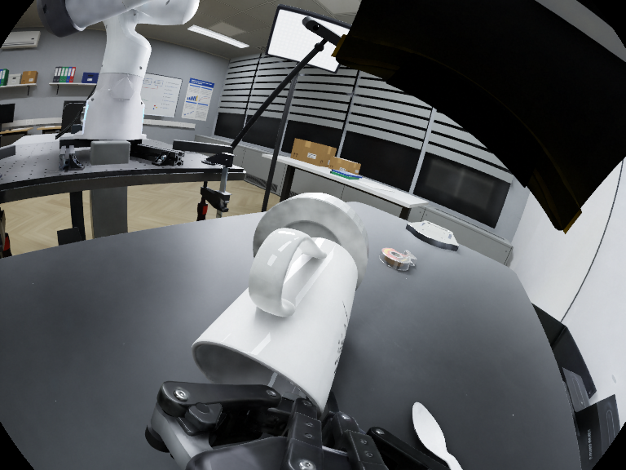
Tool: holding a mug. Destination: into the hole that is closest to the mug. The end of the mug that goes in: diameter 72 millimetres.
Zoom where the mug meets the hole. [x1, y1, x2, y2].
[230, 170, 500, 440]
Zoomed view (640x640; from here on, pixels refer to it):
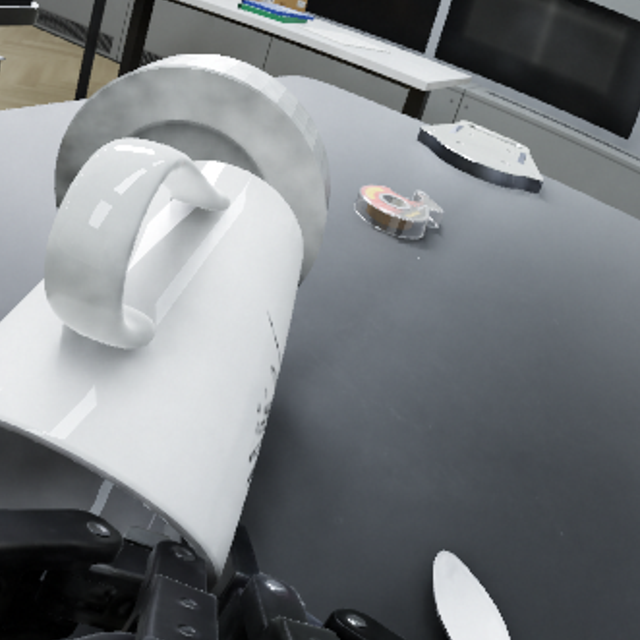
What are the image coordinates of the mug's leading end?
[215, 238]
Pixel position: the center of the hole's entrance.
[181, 207]
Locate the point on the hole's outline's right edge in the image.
[271, 216]
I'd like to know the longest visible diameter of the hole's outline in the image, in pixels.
179 px
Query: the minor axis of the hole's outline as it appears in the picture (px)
160 px
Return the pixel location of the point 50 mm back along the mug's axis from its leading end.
[167, 324]
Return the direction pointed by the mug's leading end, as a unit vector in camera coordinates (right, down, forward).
[0.34, -0.44, 0.83]
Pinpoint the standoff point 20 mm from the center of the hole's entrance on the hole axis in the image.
[167, 226]
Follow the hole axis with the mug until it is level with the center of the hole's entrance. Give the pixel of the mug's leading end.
[227, 217]
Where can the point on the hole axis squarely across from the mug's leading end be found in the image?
[166, 227]
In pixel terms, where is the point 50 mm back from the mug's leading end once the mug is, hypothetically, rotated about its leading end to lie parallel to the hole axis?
[178, 303]
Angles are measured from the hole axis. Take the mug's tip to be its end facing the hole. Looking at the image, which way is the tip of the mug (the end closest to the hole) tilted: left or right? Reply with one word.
right
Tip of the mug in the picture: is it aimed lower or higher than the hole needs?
higher
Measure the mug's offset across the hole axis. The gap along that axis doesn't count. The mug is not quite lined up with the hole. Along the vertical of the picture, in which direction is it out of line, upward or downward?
Downward
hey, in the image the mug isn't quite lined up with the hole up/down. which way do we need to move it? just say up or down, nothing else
up
